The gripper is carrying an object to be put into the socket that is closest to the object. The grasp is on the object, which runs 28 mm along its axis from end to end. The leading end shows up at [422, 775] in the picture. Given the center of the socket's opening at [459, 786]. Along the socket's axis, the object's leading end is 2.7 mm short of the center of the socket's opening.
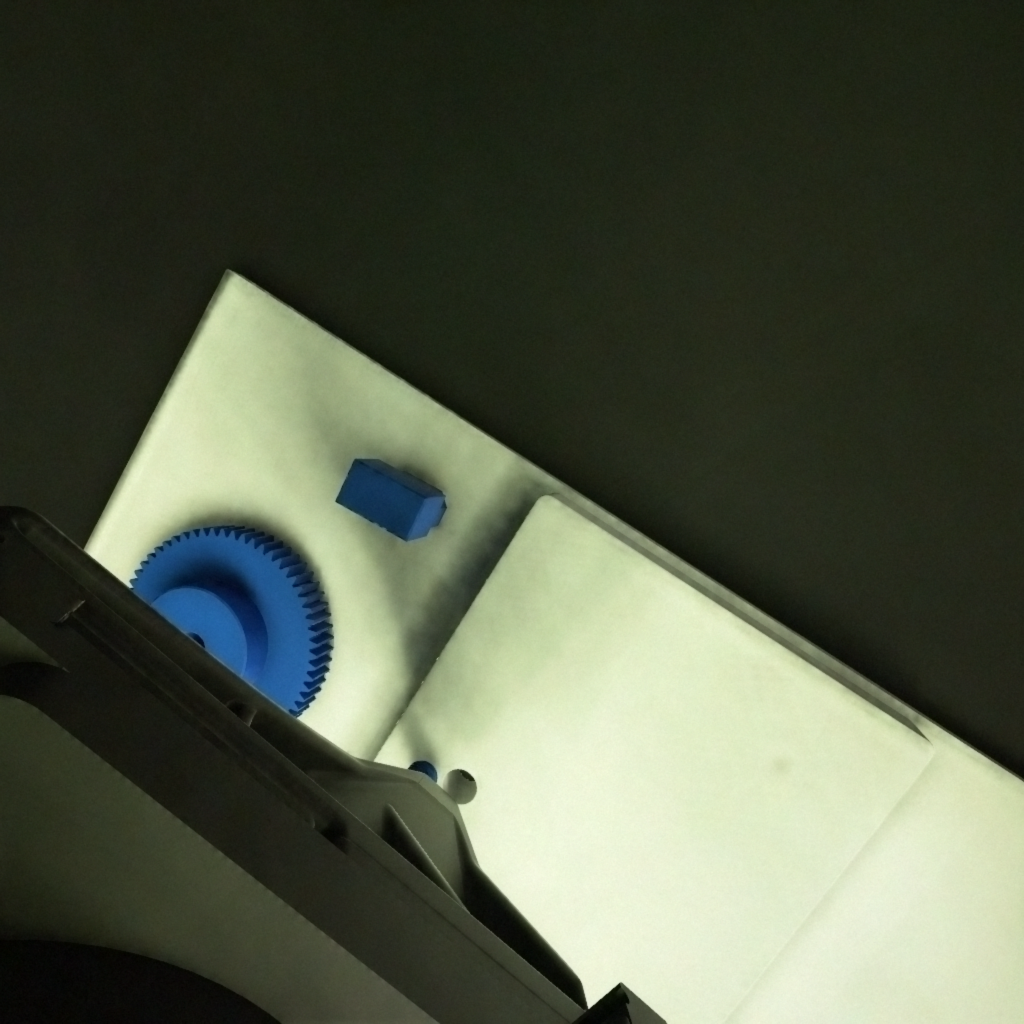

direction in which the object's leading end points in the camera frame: [0.13, 0.02, 0.99]
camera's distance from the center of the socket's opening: 20.0 cm
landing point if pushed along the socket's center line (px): [425, 771]
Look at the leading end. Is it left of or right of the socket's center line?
left
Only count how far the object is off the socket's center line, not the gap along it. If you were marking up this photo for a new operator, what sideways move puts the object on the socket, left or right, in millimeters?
Right, 9.0 mm
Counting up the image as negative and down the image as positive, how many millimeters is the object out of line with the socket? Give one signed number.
-3.1 mm
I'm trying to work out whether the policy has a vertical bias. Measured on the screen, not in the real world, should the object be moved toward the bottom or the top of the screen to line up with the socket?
Bottom
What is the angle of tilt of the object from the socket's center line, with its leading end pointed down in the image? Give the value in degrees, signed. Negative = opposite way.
+5
